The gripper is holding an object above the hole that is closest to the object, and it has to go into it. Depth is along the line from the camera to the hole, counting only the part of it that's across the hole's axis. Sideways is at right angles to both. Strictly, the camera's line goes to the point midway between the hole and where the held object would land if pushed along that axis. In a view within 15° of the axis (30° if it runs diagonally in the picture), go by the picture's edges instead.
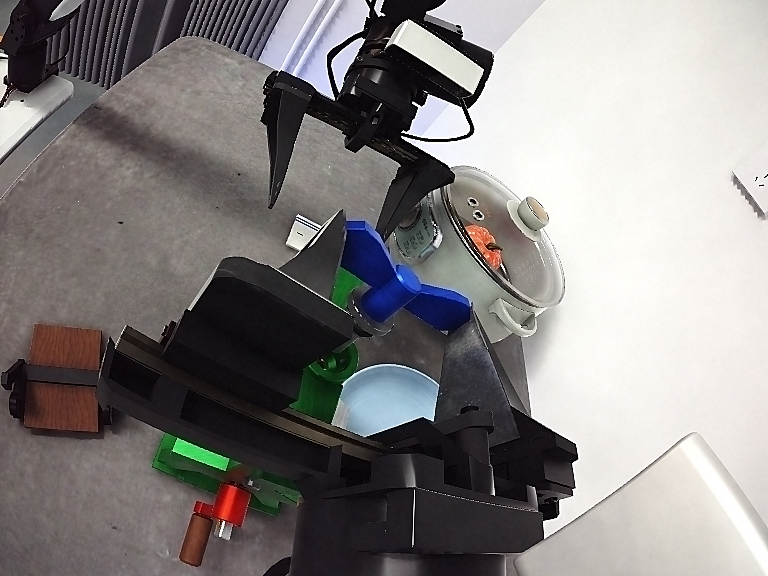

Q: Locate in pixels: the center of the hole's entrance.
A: [331, 351]

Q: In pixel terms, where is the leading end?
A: [331, 343]

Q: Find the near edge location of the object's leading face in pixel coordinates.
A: [325, 348]

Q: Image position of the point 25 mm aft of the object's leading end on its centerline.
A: [365, 314]

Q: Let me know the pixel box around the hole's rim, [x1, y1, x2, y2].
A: [312, 332, 350, 371]

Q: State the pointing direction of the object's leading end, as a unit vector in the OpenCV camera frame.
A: [-0.67, 0.58, 0.46]

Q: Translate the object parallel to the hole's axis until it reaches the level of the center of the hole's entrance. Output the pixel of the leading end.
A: [327, 346]

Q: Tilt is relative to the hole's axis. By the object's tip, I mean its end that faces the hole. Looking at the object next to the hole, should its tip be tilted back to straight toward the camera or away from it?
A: Its tip should be tilted back away from the camera.

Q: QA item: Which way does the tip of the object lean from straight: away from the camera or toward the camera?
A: The tip leans 16° toward the camera.
